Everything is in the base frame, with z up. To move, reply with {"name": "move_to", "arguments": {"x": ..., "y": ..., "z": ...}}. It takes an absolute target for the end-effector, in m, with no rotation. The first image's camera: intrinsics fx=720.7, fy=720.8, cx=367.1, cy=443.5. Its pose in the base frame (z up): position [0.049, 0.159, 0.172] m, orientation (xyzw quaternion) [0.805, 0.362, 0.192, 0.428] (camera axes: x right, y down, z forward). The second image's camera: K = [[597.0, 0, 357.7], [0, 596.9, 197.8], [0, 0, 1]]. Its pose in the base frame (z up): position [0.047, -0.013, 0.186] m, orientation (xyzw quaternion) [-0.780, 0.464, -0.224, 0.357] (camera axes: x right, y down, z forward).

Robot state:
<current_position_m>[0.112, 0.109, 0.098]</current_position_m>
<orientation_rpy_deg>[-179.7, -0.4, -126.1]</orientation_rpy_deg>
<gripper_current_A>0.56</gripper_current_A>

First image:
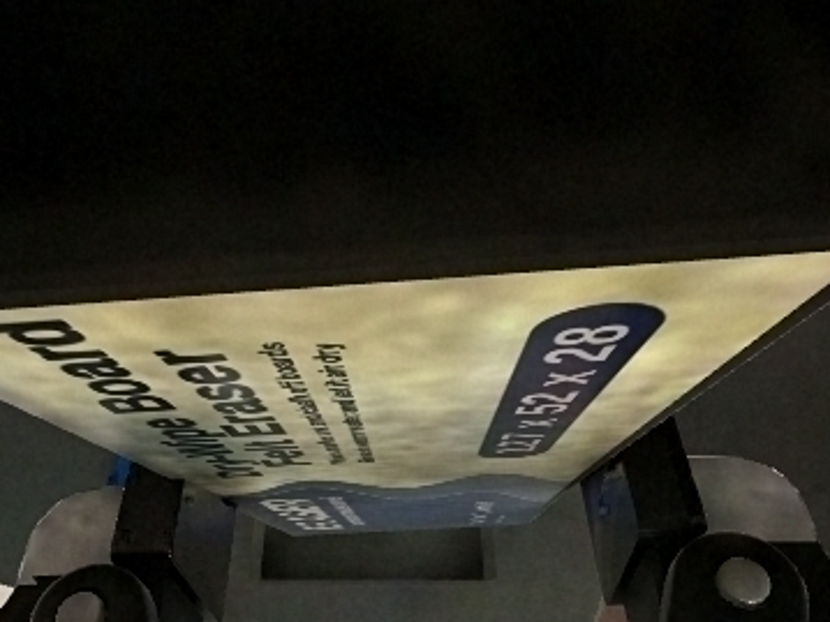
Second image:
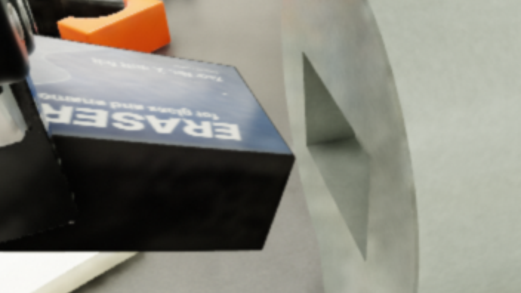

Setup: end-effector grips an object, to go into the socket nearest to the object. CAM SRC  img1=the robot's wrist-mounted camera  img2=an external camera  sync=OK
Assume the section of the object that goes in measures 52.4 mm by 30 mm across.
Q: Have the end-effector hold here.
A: {"name": "move_to", "arguments": {"x": 0.112, "y": 0.109, "z": 0.098}}
